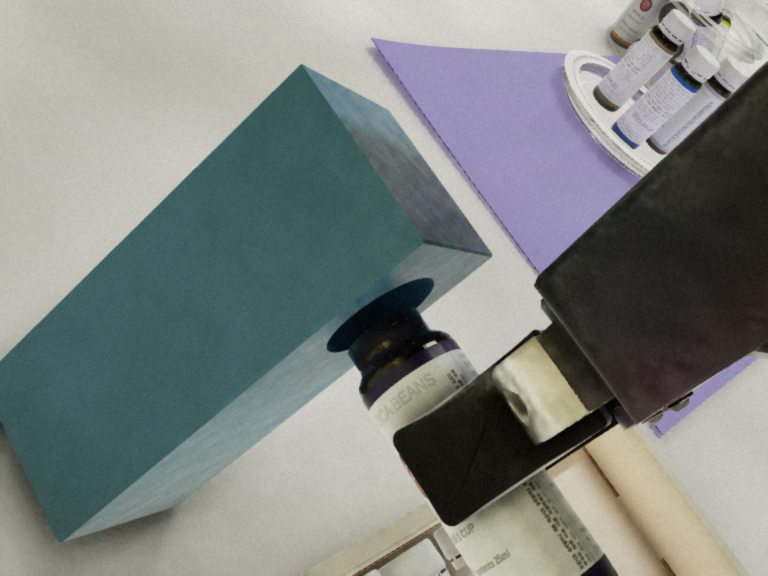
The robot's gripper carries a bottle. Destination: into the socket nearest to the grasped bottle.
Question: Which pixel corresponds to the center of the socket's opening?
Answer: (381,316)
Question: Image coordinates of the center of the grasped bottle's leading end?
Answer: (382,332)
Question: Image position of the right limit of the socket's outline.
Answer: (434,281)
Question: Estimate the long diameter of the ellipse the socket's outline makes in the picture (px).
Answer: 126
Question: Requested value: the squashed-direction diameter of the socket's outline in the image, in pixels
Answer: 32
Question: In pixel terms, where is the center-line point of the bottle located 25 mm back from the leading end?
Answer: (446,426)
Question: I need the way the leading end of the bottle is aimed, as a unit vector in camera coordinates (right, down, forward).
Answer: [-0.54, -0.79, 0.29]
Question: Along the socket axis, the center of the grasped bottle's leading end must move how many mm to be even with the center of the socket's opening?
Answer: 3 mm
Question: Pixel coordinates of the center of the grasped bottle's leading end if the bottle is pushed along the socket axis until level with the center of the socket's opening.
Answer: (375,321)
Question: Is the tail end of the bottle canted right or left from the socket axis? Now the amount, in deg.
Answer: 1° right
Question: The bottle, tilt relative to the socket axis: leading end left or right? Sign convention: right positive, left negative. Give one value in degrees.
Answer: -1
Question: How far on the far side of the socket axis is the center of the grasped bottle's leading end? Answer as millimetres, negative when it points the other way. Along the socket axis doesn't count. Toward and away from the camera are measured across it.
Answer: 1
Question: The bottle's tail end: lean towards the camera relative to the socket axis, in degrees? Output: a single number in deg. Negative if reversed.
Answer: 1
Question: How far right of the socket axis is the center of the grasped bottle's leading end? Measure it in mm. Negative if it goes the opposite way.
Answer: -2
